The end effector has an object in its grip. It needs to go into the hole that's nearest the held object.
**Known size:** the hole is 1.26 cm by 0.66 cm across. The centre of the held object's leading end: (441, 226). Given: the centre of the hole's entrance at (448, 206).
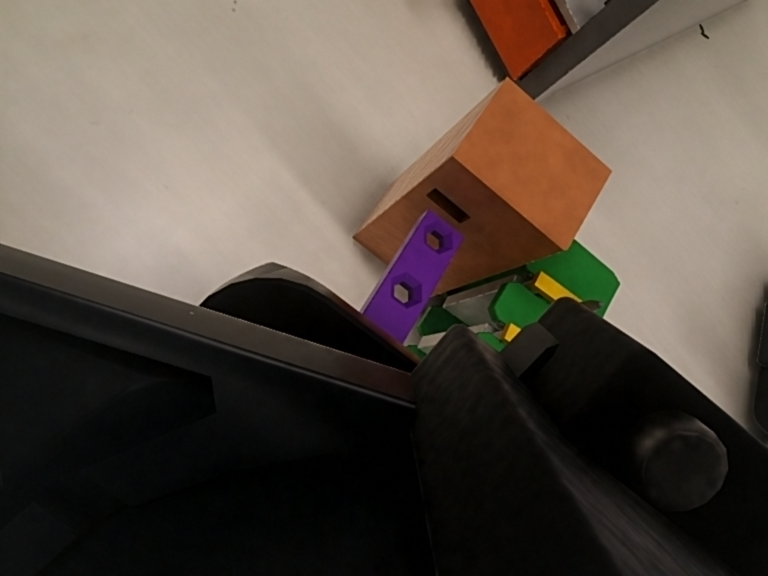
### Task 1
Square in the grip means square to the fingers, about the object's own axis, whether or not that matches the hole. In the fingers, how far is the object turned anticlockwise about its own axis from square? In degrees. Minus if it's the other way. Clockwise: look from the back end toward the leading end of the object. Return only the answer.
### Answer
1
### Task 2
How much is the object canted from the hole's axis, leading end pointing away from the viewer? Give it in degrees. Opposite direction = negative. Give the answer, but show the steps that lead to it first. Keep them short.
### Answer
Leading end at (441, 226)
30 mm back along its center line: (388, 313)
If it were straight, that would be at (380, 317)
The difference has a component of 5.9 px toward the viewer
At about 1.16 px/mm, that's 5.9 / 1.16 = 5.1 mm
Its back end leans asin(5.1 / 30) = 10° that way, so its leading end points away from the viewer
Final answer: 10
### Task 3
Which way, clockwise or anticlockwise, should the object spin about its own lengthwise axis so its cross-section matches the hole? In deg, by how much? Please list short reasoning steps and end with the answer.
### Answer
Across its leading end, its midline runs from (424, 212) to (459, 240)
Matched to the hole, that would run from (424, 212) to (458, 240)
So it's rolled about 1° anticlockwise
Final answer: 1° clockwise
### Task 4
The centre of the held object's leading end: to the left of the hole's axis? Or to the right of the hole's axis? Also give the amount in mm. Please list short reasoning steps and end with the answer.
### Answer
Leading end at (441, 226), hole at (448, 206)
Gap along the axis ≈ 7.2 mm
Pushed straight in, it lands at (455, 206)
Its miss has a component of 6.2 px to the right
Scale that way ≈ 3.71 px/mm
Offset = 6.2 / 3.71 = 1.7 mm
Final answer: 1.7 mm right
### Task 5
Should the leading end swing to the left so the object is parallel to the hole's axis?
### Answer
No
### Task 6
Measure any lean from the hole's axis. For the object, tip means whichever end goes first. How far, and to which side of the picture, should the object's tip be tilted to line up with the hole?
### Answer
2° to the right
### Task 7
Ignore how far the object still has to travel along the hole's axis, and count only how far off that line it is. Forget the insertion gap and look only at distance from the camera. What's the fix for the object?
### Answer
Move it away from the camera.
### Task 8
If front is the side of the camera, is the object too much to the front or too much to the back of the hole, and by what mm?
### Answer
Too much to the front, 1.9 mm.
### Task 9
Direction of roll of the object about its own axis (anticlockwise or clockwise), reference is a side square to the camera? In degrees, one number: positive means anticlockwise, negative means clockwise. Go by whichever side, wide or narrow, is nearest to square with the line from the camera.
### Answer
-12
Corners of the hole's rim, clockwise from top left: (425, 195), (435, 187), (471, 217), (460, 223)
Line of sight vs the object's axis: 54°
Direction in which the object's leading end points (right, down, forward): [0.47, -0.75, 0.47]
